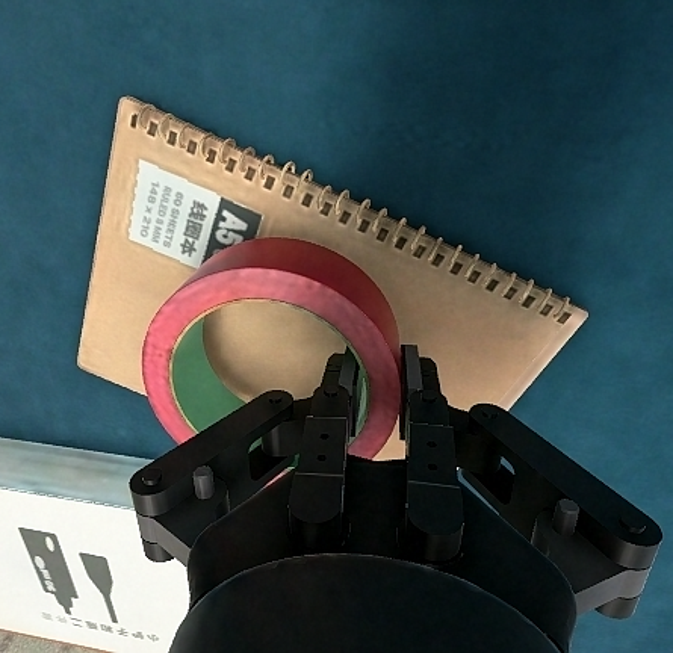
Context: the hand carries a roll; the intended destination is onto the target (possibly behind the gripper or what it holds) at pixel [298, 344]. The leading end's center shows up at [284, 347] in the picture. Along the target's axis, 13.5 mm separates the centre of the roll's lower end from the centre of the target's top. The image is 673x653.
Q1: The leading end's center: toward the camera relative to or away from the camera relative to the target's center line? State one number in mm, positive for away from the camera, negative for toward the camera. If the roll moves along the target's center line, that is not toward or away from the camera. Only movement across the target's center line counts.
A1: -5.4
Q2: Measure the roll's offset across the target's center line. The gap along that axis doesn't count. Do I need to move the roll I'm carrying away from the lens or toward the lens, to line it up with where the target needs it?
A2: I need to move it away from the lens.
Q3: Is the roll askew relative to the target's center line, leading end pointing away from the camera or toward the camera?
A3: Away
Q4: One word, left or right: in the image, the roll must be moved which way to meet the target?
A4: right
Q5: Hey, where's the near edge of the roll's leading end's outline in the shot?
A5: [320, 244]
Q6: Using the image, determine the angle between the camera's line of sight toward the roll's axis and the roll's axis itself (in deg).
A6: 32°
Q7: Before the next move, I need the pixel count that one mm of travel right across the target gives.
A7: 2.1
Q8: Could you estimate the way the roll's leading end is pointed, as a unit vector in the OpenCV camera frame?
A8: [0.15, -0.46, 0.88]
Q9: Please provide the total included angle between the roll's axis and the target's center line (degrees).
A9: 3°
